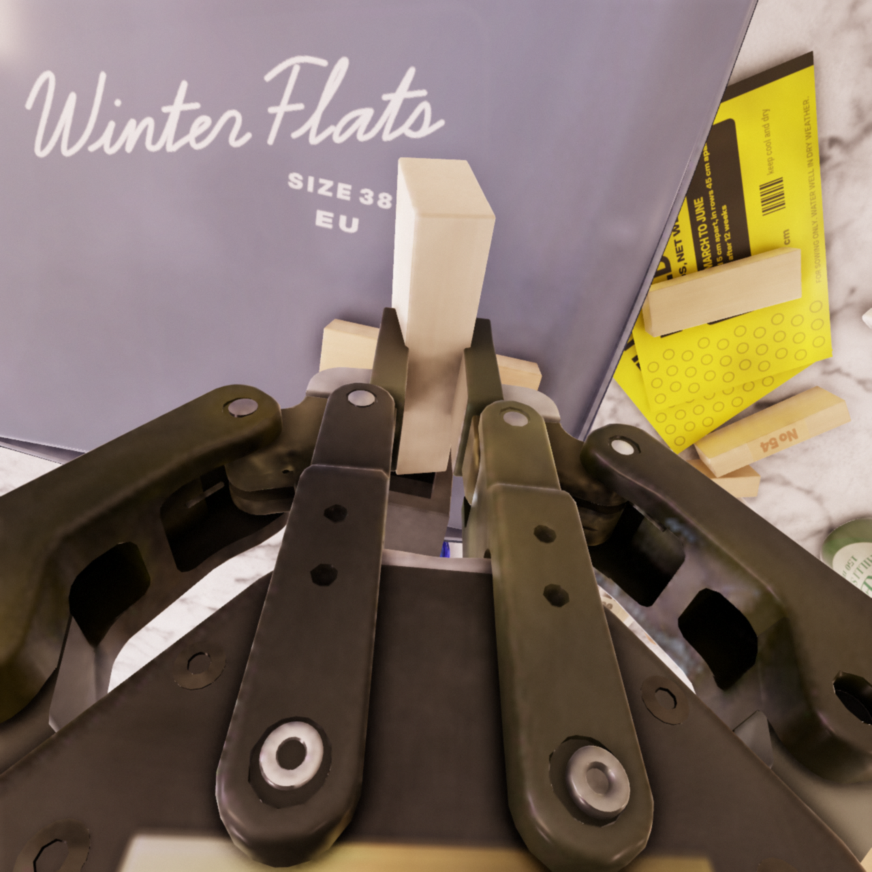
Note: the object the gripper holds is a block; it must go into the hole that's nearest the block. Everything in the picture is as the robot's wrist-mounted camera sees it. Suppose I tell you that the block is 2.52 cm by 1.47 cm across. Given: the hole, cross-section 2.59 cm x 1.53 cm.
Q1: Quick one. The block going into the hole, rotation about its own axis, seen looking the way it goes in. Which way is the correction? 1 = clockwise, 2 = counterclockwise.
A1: 1

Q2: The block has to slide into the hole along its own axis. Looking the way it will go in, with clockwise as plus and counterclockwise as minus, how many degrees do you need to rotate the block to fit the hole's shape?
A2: +17°

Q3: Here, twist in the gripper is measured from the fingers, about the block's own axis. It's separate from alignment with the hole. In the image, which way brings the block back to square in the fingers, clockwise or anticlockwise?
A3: clockwise

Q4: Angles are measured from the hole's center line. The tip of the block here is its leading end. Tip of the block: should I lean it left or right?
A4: Left.

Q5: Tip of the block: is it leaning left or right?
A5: Right.

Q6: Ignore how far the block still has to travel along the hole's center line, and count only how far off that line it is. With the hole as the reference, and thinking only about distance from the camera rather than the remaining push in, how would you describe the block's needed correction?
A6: Closer to the camera

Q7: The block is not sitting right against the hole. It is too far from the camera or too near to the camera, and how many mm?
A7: Too far from the camera, by 6.2 mm.

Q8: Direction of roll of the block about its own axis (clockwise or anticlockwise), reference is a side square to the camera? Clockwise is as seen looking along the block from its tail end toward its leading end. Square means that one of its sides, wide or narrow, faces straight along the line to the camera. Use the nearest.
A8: anticlockwise

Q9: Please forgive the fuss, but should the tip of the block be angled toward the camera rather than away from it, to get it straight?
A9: Yes

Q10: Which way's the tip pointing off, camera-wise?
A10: Away from the camera.
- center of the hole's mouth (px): (410, 471)
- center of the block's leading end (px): (415, 440)
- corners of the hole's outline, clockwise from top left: (392, 446), (439, 456), (432, 499), (377, 488)
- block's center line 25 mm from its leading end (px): (422, 379)
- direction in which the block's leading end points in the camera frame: [-0.10, 0.66, 0.75]
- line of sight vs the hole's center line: 61°
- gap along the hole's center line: 7.2 mm
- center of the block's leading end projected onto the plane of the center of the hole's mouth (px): (411, 461)
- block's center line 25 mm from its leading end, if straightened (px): (430, 362)
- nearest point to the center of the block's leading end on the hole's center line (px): (414, 449)
